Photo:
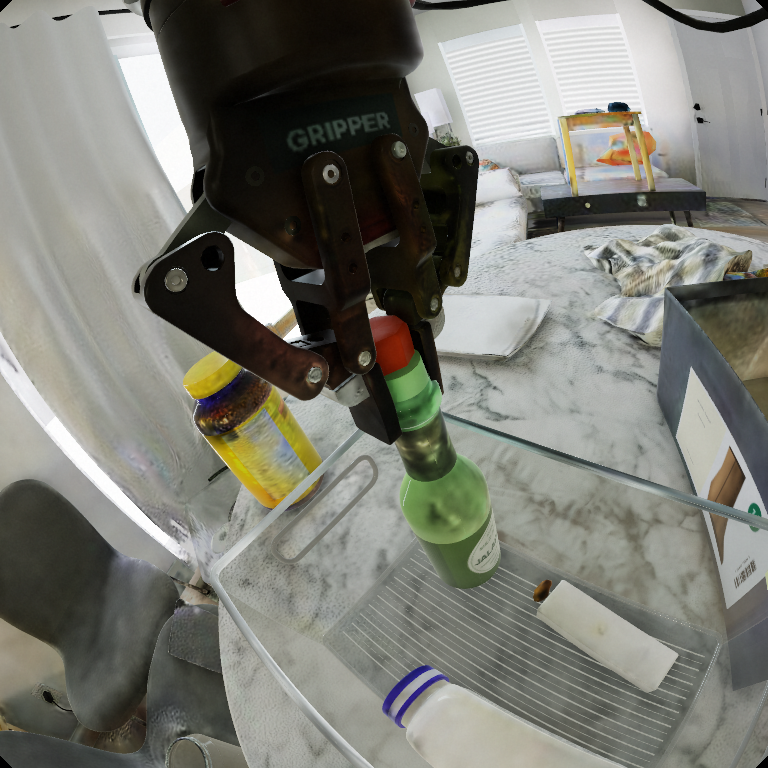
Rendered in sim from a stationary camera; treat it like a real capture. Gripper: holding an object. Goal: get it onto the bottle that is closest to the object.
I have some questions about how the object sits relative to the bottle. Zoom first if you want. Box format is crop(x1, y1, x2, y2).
crop(330, 310, 450, 430)
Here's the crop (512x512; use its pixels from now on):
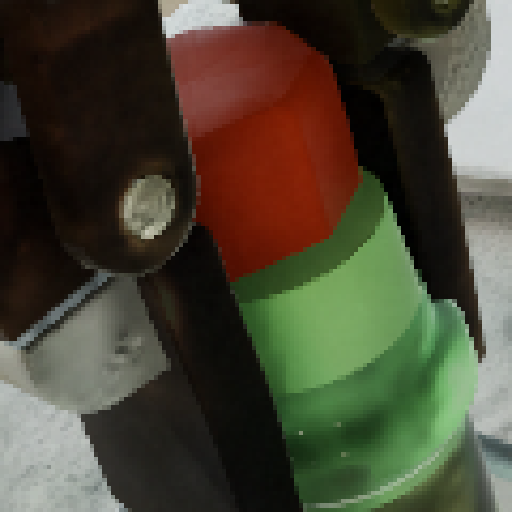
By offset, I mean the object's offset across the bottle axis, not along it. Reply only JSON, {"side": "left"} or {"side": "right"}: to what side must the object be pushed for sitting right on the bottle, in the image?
{"side": "right"}
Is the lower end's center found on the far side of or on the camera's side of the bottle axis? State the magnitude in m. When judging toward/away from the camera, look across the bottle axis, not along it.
far side, 0.0034 m
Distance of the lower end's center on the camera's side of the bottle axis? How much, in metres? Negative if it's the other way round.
-0.0034
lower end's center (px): (228, 207)
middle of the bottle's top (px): (269, 226)
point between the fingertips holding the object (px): (308, 432)
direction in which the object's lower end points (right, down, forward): [0.26, 0.78, 0.57]
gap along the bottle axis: 0.0015 m
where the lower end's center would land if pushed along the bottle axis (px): (234, 219)
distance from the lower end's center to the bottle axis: 0.0044 m
